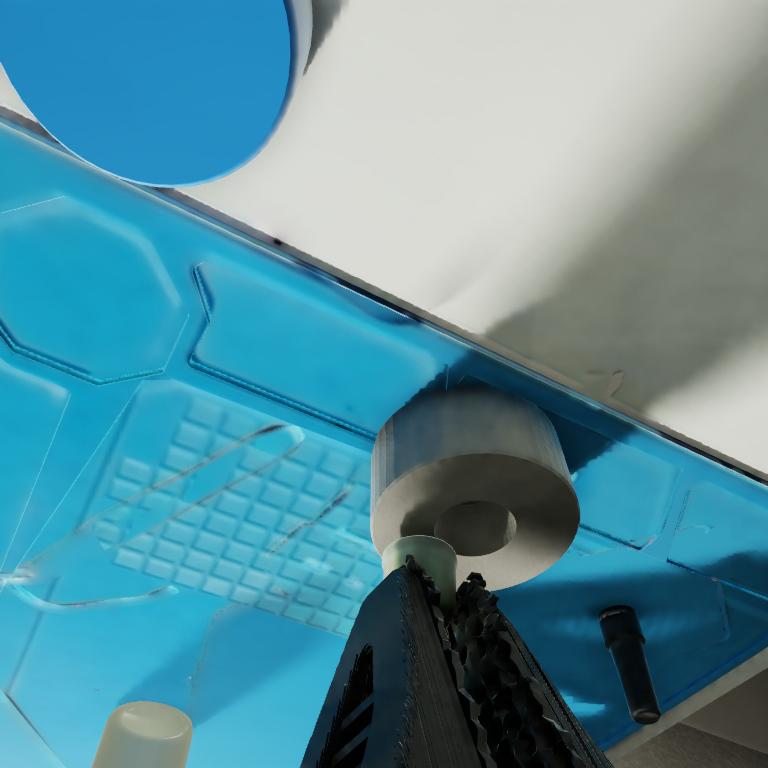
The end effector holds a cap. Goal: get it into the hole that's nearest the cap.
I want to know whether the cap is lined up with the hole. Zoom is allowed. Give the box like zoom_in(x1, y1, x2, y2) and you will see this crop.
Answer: zoom_in(270, 390, 580, 700)
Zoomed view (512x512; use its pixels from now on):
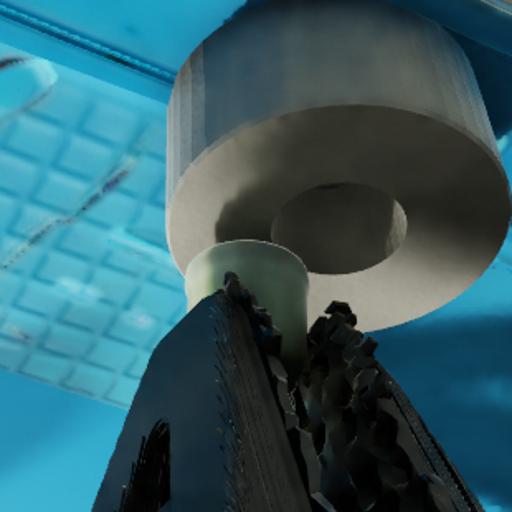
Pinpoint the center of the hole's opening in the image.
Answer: (338, 230)
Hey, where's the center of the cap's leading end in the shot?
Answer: (246, 278)
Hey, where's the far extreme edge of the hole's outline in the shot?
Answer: (341, 274)
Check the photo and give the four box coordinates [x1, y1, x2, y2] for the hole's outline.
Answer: [271, 182, 406, 275]
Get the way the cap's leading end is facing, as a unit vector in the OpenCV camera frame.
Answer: [0.03, -0.64, 0.77]
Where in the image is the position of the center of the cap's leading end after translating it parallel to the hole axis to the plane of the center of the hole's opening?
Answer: (244, 248)
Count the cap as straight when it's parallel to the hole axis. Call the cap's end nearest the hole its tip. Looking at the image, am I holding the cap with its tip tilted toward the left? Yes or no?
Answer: No
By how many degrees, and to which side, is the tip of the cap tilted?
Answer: 2.6° to the right
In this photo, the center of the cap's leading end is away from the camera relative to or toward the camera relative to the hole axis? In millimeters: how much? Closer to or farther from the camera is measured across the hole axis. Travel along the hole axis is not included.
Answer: away, 1.8 mm
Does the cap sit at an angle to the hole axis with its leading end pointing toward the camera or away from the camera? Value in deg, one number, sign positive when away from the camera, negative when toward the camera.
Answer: -3.0
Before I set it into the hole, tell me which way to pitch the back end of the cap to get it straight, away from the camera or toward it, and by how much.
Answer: Toward the camera by 3.0°
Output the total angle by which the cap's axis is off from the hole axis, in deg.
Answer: 3.9°
